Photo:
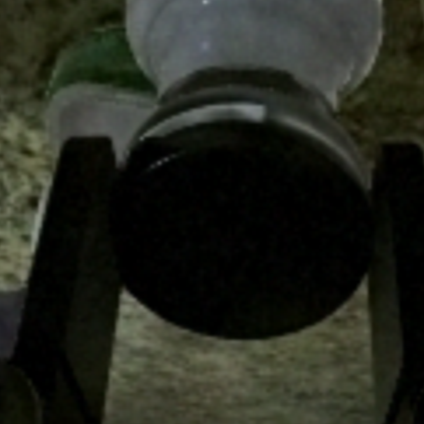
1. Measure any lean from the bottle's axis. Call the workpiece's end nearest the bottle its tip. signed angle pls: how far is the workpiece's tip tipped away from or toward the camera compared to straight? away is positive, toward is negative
+20°
